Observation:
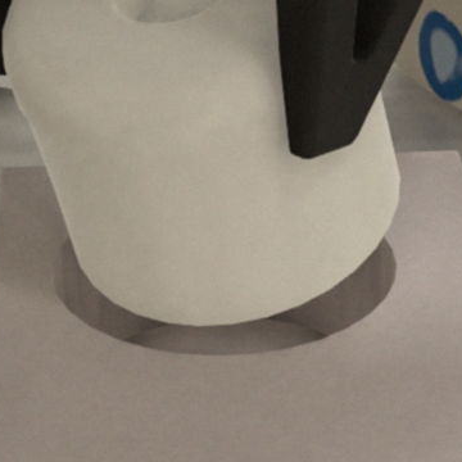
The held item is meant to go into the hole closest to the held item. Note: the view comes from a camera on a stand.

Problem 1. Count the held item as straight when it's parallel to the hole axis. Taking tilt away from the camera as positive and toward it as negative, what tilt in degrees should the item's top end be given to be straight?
+16°

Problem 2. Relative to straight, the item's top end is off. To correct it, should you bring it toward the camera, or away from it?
away

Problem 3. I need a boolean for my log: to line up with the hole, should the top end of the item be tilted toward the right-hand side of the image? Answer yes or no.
yes

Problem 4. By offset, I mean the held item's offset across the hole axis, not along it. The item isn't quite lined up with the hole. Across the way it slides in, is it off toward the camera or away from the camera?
away

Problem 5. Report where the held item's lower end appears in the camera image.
[234, 201]

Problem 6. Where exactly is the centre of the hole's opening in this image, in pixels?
[224, 263]

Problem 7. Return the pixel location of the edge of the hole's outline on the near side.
[226, 355]

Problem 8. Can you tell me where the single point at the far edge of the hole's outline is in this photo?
[223, 185]

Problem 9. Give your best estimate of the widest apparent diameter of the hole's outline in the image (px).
344

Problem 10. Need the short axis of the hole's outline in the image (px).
168

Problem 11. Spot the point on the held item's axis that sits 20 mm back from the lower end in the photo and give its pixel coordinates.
[210, 114]

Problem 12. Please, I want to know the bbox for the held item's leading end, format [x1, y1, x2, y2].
[73, 91, 399, 325]

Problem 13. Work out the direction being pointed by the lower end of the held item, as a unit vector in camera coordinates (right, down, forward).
[0.17, 0.67, 0.72]

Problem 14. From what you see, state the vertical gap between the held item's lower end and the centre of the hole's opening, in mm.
9.7

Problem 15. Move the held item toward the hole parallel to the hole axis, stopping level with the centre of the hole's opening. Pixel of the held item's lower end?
[235, 250]

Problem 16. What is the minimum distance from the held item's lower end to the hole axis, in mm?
4.9
